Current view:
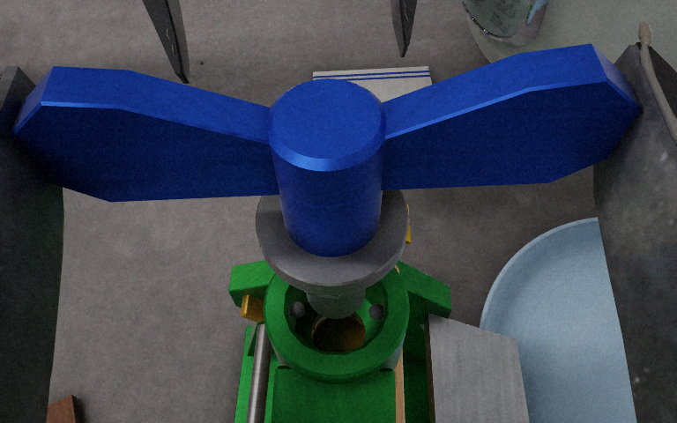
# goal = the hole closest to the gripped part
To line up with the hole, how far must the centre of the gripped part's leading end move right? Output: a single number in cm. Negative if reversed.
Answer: -0.02
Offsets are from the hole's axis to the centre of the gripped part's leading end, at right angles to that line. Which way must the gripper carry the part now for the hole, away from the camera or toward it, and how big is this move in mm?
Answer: Toward the camera, 2.0 mm.
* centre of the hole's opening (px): (335, 303)
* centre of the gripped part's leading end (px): (336, 293)
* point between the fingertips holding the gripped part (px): (325, 78)
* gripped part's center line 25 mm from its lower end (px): (332, 232)
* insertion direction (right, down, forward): [0.02, 0.54, 0.84]
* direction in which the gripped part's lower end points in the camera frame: [0.02, 0.54, 0.84]
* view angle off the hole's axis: 23°
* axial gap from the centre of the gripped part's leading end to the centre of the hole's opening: 0.03 cm
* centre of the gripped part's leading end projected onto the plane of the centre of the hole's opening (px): (336, 294)
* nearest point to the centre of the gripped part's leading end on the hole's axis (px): (335, 302)
